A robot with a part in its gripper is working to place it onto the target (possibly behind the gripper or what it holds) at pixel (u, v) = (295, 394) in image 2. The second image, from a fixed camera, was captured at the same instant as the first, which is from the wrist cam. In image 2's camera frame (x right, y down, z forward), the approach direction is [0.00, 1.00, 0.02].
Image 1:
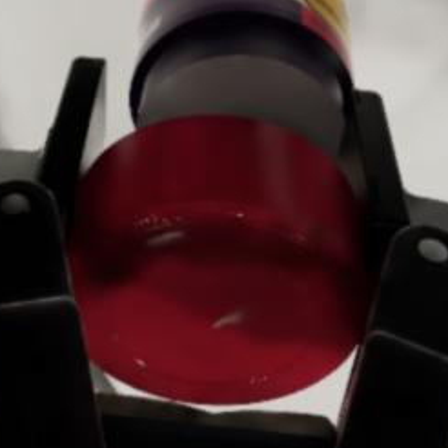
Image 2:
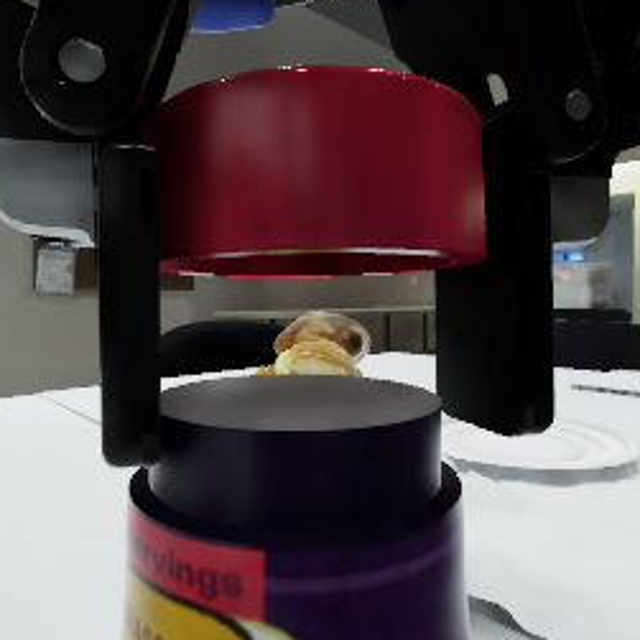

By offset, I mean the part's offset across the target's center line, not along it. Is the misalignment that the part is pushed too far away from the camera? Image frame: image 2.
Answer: Yes
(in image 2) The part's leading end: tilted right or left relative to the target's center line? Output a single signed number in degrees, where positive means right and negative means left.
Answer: 1
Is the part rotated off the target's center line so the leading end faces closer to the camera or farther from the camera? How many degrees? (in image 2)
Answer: Closer, 1°
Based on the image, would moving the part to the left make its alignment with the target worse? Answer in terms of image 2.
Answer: No
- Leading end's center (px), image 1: (216,221)
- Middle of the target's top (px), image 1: (240,142)
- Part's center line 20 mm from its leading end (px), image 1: (211,315)
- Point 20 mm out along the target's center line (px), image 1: (238,215)
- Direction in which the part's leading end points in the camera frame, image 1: [0.05, -0.53, 0.84]
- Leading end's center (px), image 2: (313,267)
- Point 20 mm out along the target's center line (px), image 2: (295,259)
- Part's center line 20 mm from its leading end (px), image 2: (311,138)
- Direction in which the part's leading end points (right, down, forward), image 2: [0.02, 1.00, -0.01]
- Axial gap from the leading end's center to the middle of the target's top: 19.1 mm
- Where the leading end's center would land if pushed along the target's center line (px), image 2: (313,390)
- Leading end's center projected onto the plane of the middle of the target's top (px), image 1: (220,151)
